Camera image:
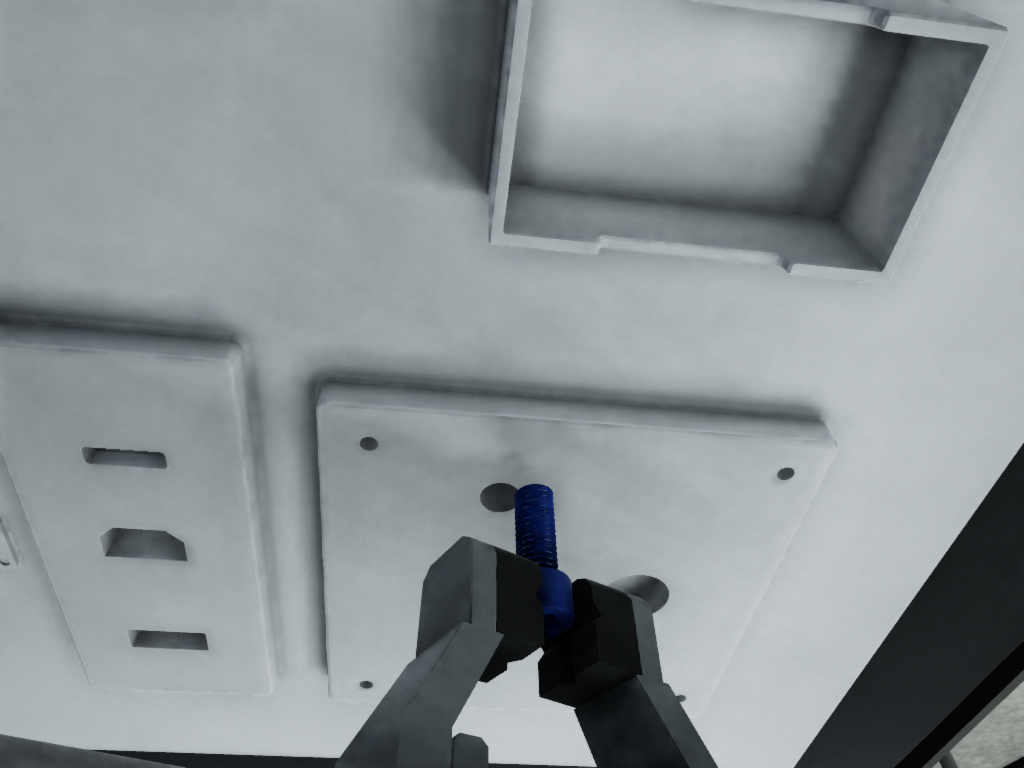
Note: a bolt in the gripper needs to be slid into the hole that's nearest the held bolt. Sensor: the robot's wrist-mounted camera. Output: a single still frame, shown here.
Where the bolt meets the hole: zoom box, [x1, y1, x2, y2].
[420, 370, 720, 670]
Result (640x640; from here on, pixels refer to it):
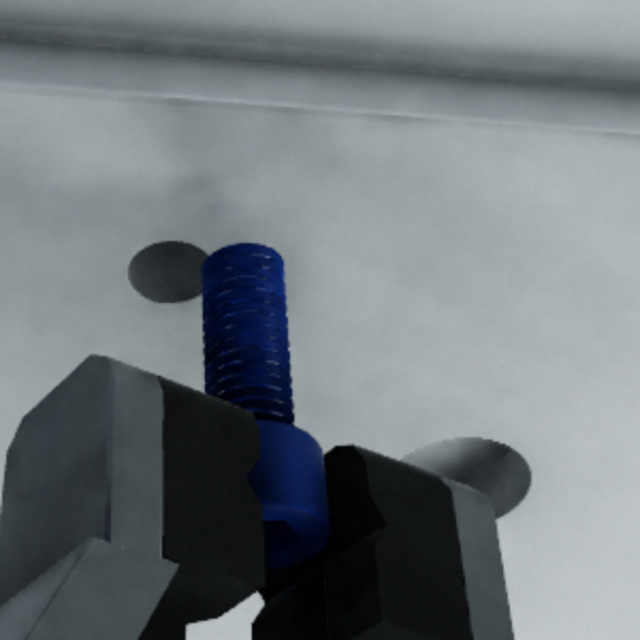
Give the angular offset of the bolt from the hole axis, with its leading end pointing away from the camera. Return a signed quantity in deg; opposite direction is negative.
-9
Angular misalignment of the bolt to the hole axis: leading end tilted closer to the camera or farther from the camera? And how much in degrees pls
9 deg closer
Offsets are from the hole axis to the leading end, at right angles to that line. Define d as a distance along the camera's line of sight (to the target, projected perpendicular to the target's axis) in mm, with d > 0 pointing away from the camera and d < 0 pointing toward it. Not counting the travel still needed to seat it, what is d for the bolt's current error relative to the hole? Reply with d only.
-8.2
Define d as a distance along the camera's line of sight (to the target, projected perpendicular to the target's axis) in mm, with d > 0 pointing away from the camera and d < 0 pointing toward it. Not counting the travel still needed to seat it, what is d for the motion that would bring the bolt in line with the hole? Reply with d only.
8.2
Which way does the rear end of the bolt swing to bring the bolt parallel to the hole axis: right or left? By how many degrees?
1 deg right
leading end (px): (242, 265)
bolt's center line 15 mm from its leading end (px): (249, 401)
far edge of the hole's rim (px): (172, 303)
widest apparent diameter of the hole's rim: 85 px
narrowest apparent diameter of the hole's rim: 60 px
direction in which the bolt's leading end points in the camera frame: [-0.02, -0.72, 0.69]
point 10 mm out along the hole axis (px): (172, 346)
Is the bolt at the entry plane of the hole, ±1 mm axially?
no
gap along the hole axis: 7.4 mm
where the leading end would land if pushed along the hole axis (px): (238, 212)
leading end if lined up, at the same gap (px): (172, 326)
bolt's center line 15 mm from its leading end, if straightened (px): (250, 385)
